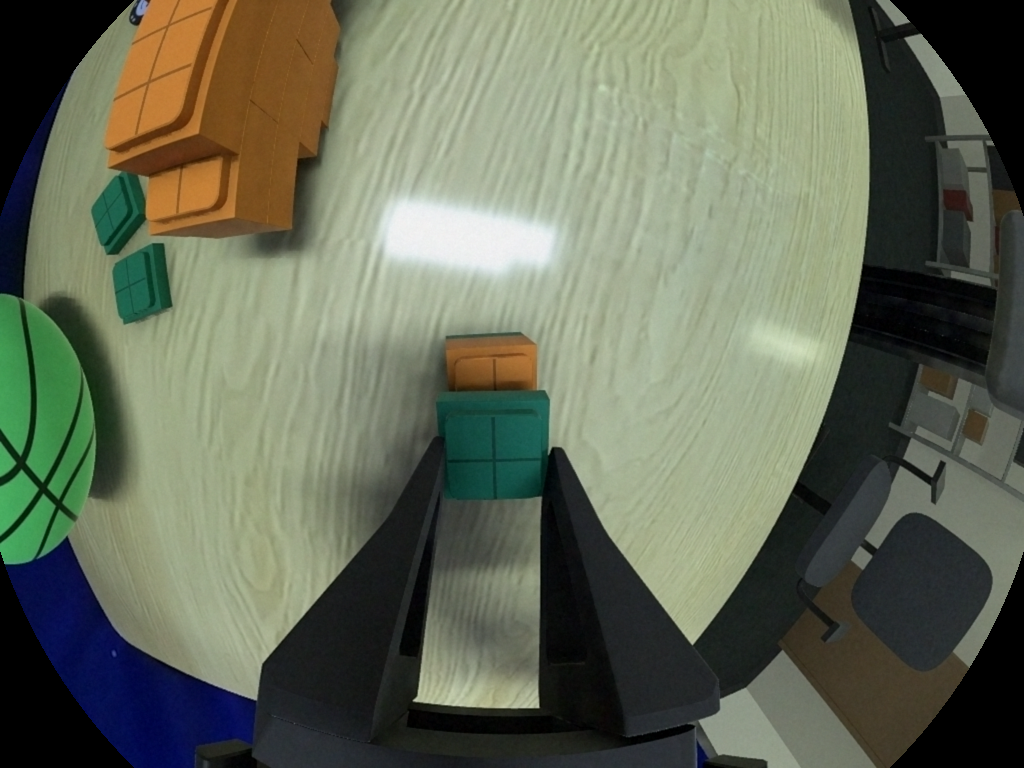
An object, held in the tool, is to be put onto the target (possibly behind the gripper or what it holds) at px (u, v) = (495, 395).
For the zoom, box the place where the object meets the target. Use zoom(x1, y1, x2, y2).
zoom(350, 290, 570, 510)
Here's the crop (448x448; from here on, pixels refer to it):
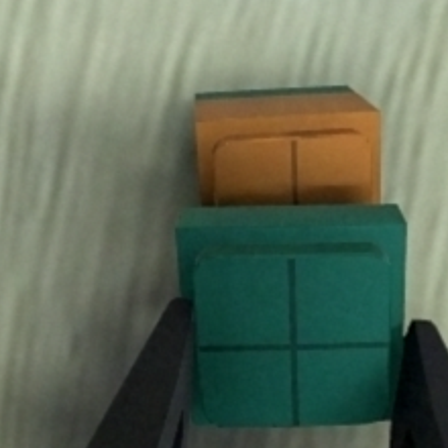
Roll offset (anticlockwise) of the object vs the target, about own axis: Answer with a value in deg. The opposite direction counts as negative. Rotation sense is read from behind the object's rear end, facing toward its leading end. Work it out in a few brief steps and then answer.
Across its leading end, its midline runs from (190, 306) to (395, 301)
Matched to the target, that would run from (190, 307) to (395, 300)
So it's rolled about 1° clockwise
Final answer: -1
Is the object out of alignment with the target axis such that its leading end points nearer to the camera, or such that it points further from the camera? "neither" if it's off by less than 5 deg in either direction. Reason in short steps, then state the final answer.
If it were straight, the object would be seen about 27° from end-on
It's seen about 24° from end-on
Its rear end leans 27 - 24 = 3° nearer to the camera, so its leading end points further from the camera
Final answer: neither
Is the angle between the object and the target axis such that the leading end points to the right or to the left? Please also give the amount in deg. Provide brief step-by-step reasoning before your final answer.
Leading end at (293, 304)
10 mm back along its center line: (293, 333)
If it were straight, that would be at (302, 335)
The difference has a component of 7.6 px to the left
At about 7.09 px/mm, that's 7.6 / 7.09 = 1.1 mm
Its rear end leans asin(1.1 / 10) = 6° that way, so its leading end points to the right
Final answer: right, 6 deg
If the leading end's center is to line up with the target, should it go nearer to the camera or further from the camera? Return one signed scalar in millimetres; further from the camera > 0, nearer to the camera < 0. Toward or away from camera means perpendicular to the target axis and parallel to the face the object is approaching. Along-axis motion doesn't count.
-8.1
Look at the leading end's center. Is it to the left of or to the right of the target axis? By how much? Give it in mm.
left, 5.2 mm
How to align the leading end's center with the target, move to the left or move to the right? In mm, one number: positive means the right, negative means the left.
5.2
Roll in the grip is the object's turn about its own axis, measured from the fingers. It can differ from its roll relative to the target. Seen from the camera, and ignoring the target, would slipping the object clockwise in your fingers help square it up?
Yes
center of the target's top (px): (295, 214)
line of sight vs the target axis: 20 deg
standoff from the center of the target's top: 15.0 mm
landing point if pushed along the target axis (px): (281, 266)
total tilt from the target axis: 7 deg
